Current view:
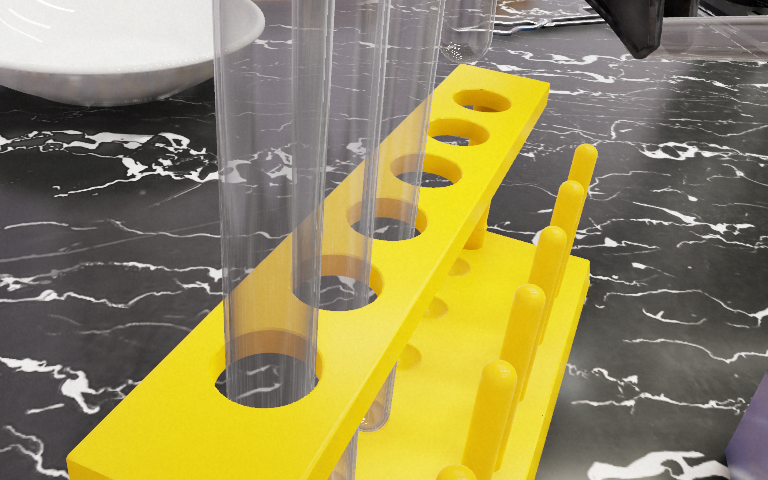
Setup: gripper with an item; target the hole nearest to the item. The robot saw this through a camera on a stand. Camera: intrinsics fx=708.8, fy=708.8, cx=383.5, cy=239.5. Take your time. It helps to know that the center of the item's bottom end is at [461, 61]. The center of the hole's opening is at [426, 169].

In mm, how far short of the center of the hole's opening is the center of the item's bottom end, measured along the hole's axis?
35 mm
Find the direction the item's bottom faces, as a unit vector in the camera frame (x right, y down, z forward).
[-0.03, 0.79, 0.61]
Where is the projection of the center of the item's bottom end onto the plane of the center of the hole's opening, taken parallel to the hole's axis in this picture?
[445, 170]
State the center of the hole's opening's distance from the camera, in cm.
21.8 cm
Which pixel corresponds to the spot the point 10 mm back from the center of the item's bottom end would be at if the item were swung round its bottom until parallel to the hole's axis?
[467, 25]
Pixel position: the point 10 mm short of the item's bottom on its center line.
[465, 26]
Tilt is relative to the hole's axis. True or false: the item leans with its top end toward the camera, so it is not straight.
True
